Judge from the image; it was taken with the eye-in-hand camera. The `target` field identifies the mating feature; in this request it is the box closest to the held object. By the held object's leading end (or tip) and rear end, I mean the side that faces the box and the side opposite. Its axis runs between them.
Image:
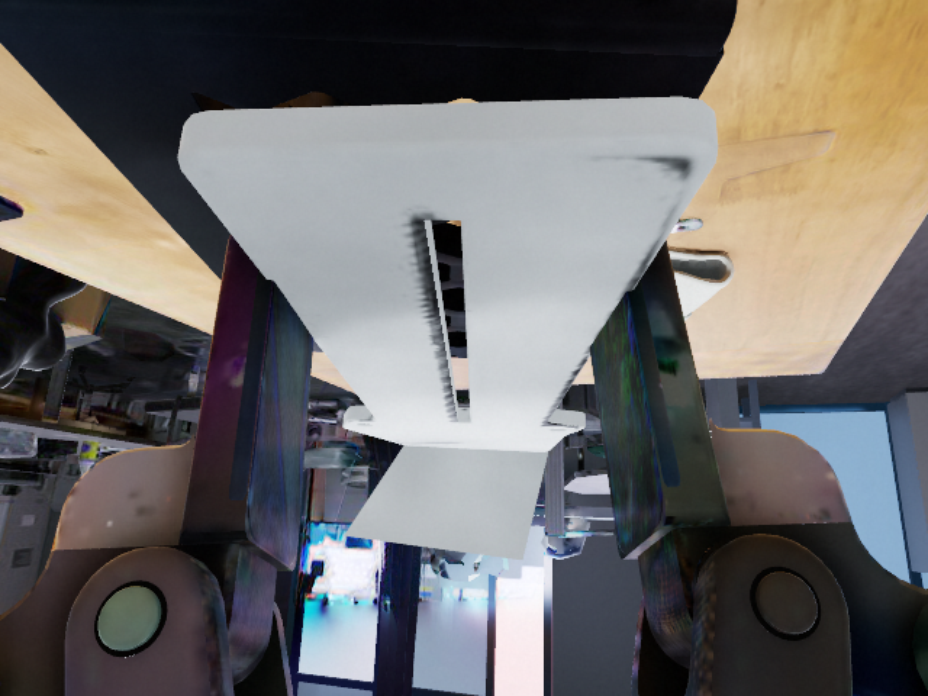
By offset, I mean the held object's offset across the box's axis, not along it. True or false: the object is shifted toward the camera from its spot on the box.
False

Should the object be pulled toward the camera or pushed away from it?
pulled

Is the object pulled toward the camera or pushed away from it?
pushed

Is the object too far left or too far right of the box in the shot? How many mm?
Right, 15.9 mm

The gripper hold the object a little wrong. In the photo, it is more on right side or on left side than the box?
Right side
